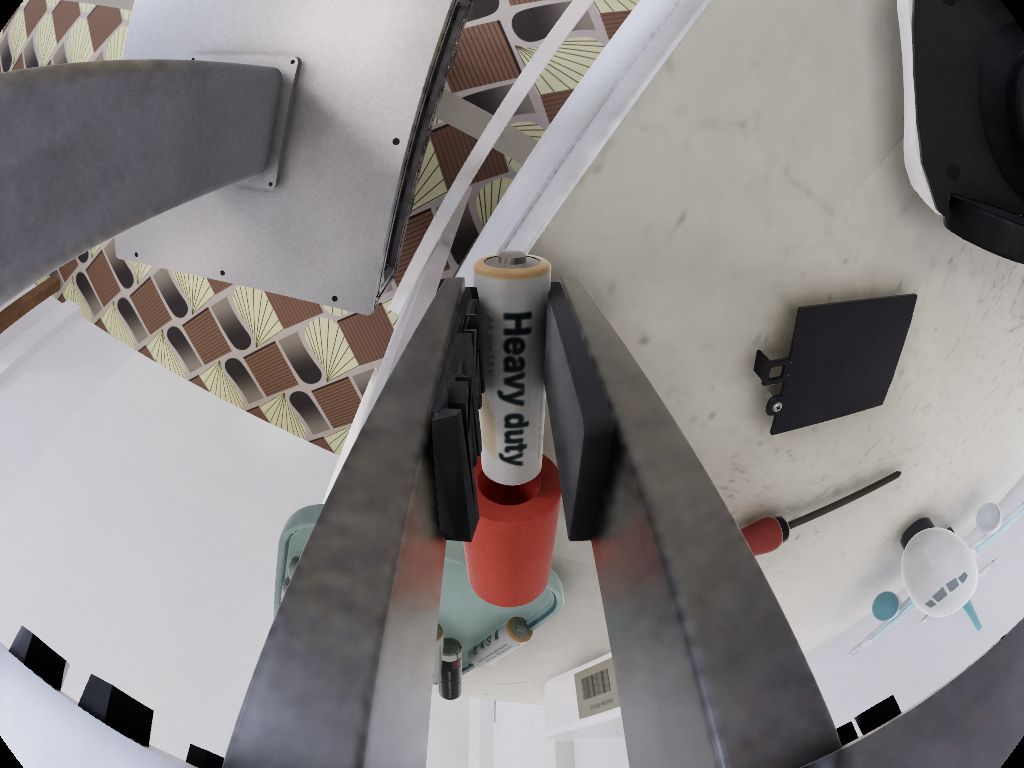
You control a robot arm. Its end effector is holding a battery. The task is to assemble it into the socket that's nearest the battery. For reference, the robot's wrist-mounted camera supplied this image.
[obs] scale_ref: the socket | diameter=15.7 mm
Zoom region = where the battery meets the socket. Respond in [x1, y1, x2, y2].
[330, 270, 650, 590]
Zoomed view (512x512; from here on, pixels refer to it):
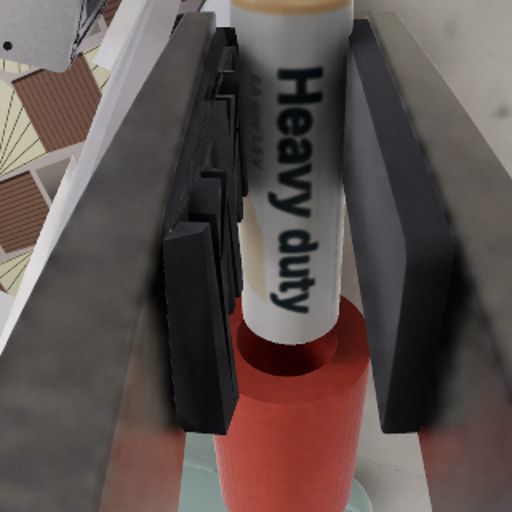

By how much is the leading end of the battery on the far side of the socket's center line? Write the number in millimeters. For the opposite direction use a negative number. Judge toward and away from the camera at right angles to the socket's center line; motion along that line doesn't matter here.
-0.1

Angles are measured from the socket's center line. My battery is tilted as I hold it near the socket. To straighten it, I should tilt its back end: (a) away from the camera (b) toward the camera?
b

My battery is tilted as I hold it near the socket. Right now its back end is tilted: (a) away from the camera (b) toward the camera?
a
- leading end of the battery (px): x=290, y=315
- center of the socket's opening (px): x=286, y=337
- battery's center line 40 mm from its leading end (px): x=291, y=58
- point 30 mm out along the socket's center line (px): x=288, y=176
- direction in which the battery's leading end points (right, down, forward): [0.00, 0.86, 0.51]
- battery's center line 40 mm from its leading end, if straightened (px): x=293, y=68
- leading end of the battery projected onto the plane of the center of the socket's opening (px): x=290, y=338
